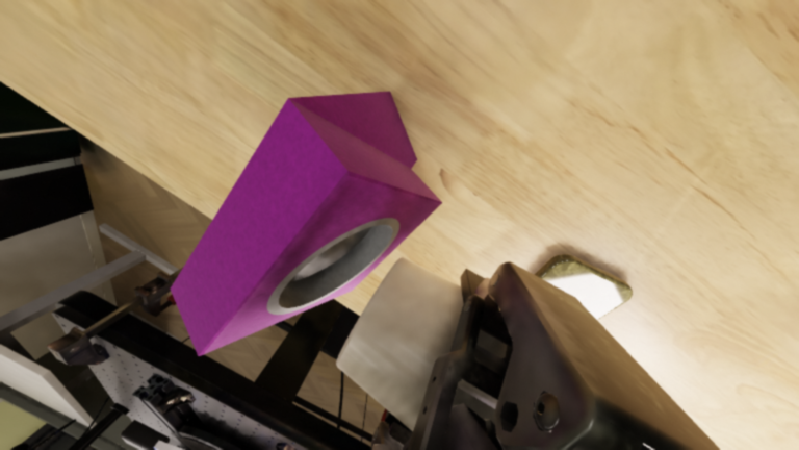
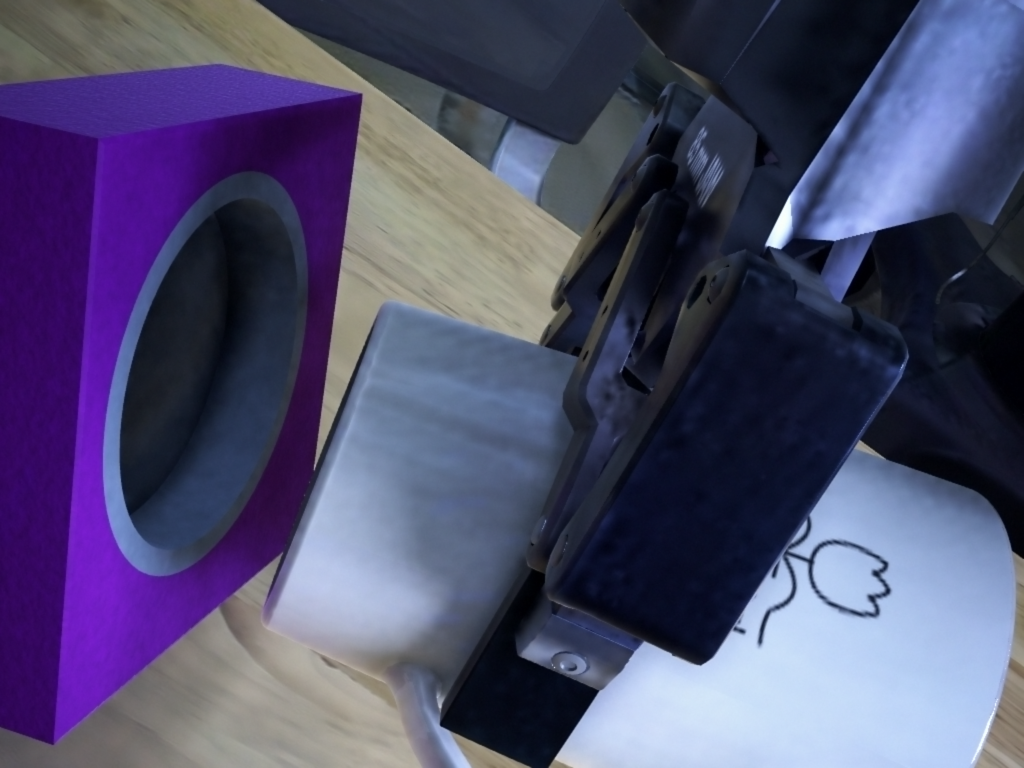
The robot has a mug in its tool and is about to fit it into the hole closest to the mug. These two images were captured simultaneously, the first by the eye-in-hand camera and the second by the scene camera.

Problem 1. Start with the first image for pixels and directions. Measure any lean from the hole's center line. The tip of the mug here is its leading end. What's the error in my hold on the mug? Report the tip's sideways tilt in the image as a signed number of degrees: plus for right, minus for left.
-21°

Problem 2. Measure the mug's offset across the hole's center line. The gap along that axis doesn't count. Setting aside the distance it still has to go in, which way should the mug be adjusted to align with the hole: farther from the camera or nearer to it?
Nearer

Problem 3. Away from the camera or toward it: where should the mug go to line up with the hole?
Toward it
